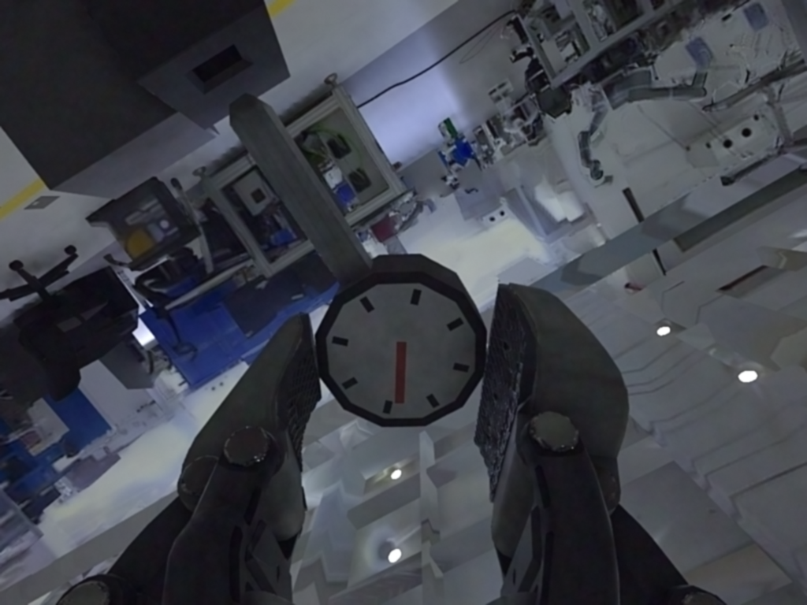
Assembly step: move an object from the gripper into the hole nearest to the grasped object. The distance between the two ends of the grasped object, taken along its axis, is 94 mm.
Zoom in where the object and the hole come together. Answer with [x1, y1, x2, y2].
[110, 0, 360, 250]
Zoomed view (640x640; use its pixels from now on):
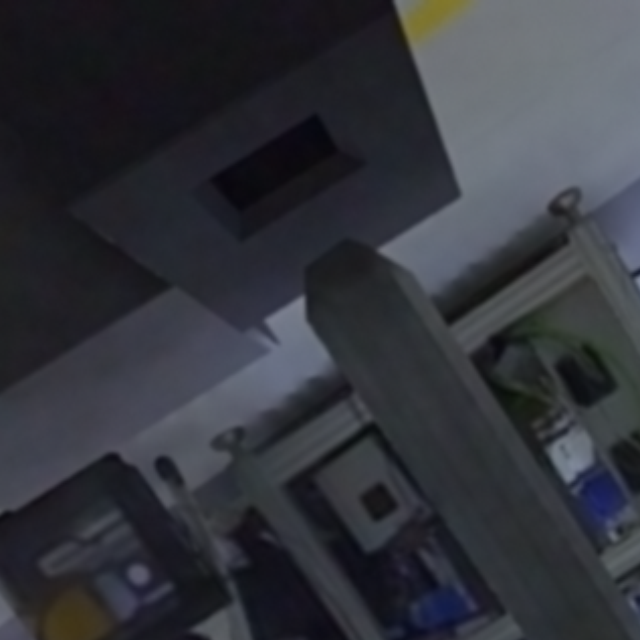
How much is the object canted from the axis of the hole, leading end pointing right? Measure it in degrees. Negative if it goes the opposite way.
-1
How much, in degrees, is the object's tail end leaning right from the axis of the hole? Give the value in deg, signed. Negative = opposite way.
+1
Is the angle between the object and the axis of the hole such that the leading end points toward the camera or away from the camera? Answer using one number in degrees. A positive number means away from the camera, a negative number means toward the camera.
-4
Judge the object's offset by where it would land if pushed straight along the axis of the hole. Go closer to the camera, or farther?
Closer.
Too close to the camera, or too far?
Too far.
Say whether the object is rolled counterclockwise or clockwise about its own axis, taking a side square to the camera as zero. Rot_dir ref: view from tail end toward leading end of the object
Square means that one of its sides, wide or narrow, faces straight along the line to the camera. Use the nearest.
Counterclockwise
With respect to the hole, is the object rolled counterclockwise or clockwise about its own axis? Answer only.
Counterclockwise
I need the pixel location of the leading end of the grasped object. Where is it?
(333, 255)
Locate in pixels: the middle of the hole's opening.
(283, 176)
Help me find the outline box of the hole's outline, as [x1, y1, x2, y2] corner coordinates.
[195, 107, 361, 237]
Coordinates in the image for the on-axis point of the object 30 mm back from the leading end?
(522, 536)
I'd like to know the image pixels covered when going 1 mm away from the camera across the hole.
5.3
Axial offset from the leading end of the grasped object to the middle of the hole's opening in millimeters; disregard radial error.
4 mm
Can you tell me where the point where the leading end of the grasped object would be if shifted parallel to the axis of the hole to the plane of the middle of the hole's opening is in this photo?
(306, 214)
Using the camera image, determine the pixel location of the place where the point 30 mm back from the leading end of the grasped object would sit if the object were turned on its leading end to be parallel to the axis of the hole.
(517, 538)
